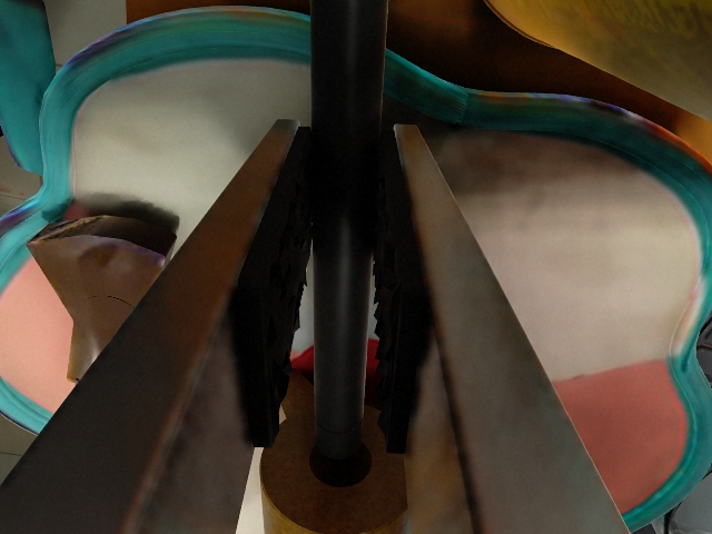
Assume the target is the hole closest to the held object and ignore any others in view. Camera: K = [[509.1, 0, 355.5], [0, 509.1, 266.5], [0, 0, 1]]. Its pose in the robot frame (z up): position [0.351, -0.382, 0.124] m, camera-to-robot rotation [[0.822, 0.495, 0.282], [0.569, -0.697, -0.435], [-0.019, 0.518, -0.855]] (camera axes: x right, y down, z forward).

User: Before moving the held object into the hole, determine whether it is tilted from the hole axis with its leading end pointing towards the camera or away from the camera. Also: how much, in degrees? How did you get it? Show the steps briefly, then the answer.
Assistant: If it were straight, the held object would be seen about 40° from end-on
It's seen about 39° from end-on
Its back end leans 40 - 39 = 1° towards the camera, so its leading end points away from the camera
So: away, 1°
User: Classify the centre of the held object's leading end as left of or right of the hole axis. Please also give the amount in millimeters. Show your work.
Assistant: Leading end at (338, 440), hole at (340, 459)
Gap along the axis ≈ 1.1 mm
Pushed straight in, it lands at (338, 443)
Its miss has a component of 3.3 px left
Scale that way ≈ 4.08 px/mm
Offset = 3.3 / 4.08 = 0.8 mm
So: left, 0.8 mm
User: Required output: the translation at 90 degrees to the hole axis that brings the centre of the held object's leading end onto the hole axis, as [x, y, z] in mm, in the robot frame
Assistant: [0.7, 0.5, 4.6]
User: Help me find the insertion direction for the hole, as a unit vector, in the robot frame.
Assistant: [0.53, -0.85, 0.00]
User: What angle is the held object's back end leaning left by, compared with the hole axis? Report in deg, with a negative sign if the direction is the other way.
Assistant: +1
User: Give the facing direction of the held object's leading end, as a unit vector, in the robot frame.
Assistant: [0.54, -0.84, -0.02]
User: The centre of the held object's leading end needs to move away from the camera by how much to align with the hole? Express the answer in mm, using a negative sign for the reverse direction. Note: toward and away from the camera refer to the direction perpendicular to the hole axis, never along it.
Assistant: -4.6
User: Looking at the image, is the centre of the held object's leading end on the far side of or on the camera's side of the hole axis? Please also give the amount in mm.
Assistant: far side, 4.6 mm
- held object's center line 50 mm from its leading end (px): (342, 272)
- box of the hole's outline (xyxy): [309, 434, 371, 487]
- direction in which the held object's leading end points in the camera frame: [-0.04, 0.84, 0.54]
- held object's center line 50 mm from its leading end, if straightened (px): (345, 269)
